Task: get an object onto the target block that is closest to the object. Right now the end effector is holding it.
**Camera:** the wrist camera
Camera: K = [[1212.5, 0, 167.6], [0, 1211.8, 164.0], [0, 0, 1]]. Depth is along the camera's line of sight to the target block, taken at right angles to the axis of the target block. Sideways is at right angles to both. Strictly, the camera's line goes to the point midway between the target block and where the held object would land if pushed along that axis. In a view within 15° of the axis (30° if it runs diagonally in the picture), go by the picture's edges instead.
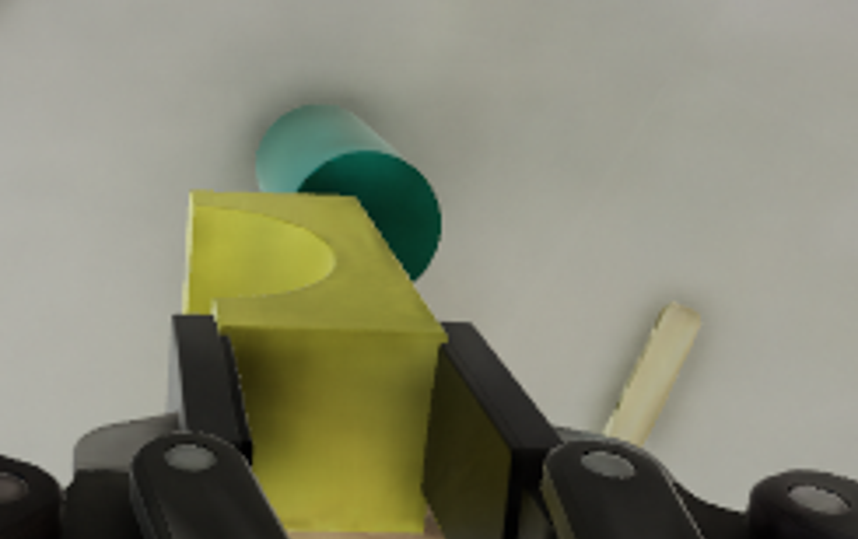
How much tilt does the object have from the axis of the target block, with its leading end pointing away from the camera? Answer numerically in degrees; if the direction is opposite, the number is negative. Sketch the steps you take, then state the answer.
If it were straight, the object would be seen about 17° from end-on
It's seen about 22° from end-on
Its tail end leans 22 - 17 = 5° away from the camera, so its leading end points towards the camera
So: -5
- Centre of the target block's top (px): (364, 228)
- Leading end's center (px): (266, 270)
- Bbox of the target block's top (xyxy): [286, 151, 443, 304]
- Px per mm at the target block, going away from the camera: 5.3
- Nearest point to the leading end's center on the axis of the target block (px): (368, 233)
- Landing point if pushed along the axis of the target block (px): (264, 265)
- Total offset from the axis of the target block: 19.1 mm
